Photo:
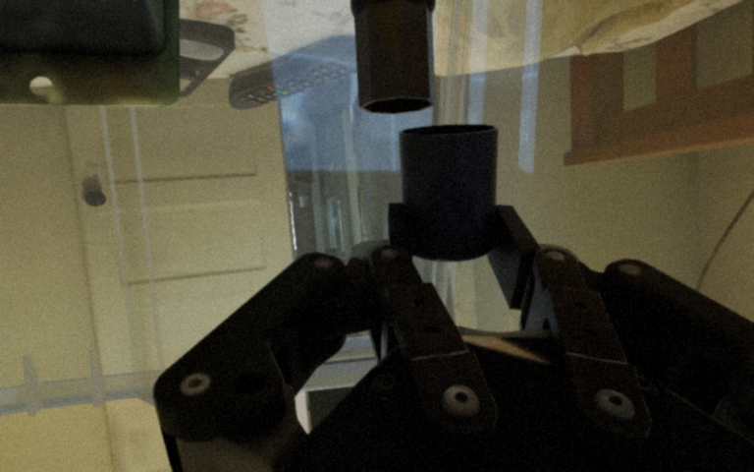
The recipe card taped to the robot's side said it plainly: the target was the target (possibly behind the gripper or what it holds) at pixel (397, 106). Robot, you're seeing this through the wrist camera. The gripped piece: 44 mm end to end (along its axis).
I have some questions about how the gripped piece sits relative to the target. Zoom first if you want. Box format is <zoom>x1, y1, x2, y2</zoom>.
<zoom>260, 0, 570, 310</zoom>
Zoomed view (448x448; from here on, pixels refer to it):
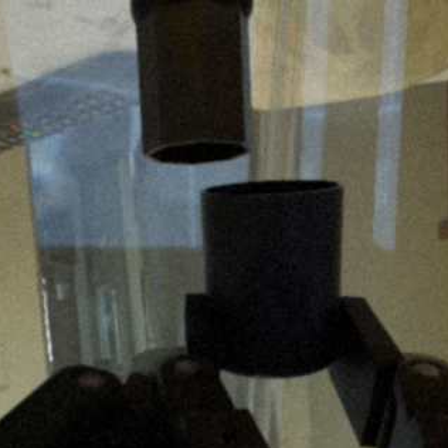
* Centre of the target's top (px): (198, 153)
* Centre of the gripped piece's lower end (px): (270, 187)
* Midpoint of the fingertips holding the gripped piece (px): (269, 330)
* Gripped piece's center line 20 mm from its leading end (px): (271, 268)
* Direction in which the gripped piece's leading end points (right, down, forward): [-0.06, -0.95, -0.32]
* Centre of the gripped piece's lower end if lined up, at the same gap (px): (200, 198)
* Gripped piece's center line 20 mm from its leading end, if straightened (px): (274, 269)
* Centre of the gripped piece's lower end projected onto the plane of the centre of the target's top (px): (268, 138)

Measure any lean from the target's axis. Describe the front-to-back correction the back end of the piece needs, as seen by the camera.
Leaning toward the camera

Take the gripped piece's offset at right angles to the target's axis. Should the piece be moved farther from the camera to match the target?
Yes
